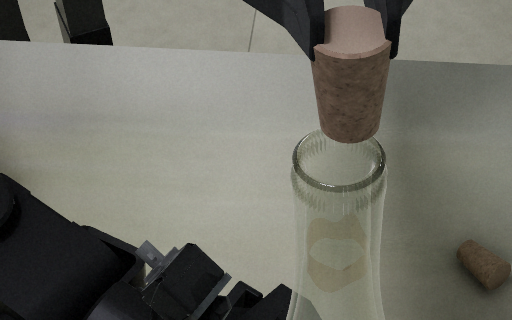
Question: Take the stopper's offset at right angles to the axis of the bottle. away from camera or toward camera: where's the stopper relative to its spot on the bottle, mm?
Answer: toward camera, 1 mm

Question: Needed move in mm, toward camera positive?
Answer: -1 mm

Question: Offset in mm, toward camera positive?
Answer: 1 mm

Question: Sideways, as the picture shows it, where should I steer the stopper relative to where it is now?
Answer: Further left

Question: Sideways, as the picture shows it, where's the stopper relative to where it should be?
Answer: Too far right

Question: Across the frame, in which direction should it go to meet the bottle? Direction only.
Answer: left
